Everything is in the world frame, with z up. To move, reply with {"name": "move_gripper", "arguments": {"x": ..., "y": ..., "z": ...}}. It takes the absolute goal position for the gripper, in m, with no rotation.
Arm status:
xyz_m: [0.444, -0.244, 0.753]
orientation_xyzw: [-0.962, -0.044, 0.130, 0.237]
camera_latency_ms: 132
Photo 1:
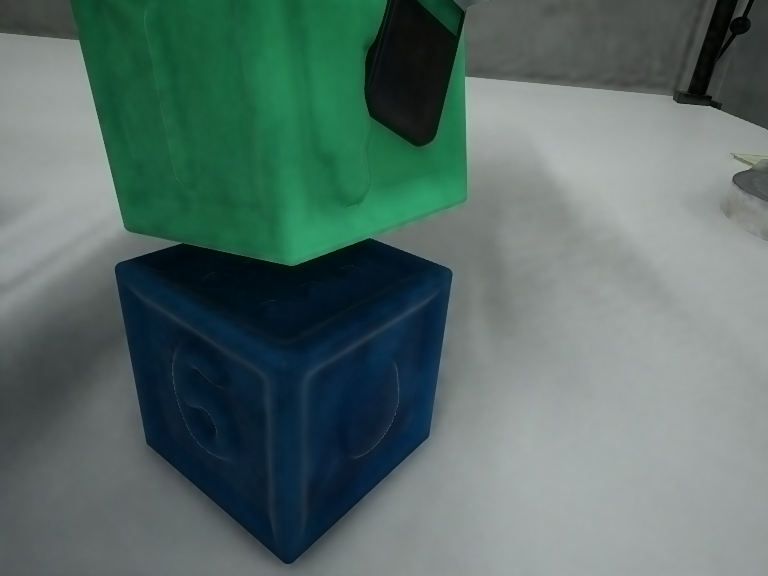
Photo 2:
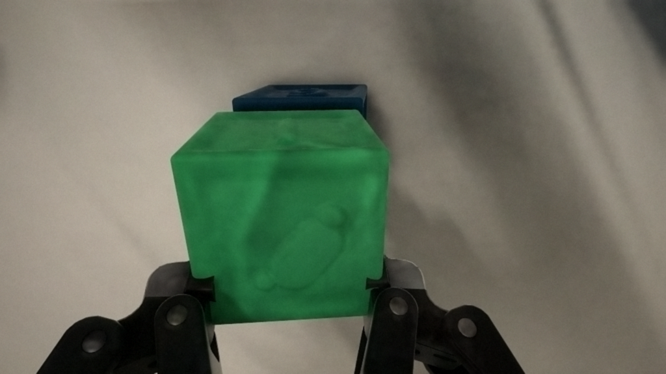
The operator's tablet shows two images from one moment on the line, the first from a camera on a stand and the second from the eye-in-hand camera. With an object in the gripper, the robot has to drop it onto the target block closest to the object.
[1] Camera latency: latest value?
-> 132 ms

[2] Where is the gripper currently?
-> [0.444, -0.244, 0.753]
